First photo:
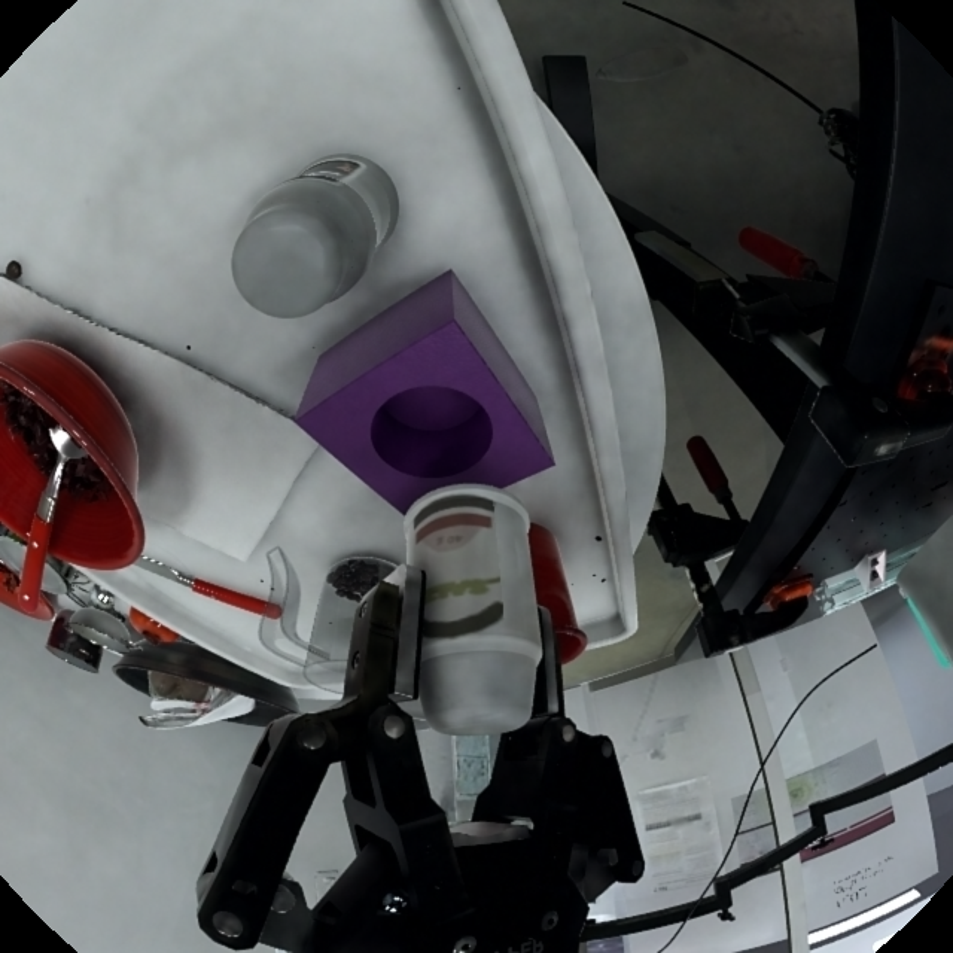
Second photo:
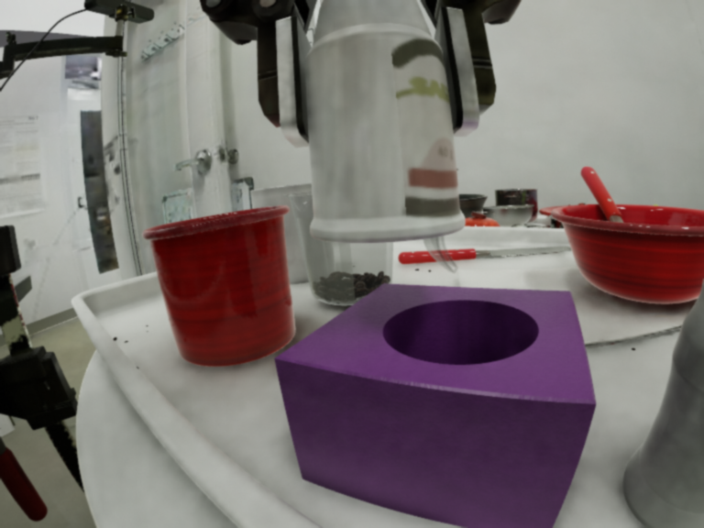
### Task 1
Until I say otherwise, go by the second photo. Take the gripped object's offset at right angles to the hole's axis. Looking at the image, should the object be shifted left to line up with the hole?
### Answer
No
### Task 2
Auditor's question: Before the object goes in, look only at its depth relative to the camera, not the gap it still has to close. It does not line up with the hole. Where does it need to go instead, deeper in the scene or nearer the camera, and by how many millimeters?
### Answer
Nearer the camera, 5.5 mm
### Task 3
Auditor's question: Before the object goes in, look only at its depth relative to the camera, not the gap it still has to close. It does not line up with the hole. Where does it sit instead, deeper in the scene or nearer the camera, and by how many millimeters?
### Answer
Deeper in the scene, 5.5 mm
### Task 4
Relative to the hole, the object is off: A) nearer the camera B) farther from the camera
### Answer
B
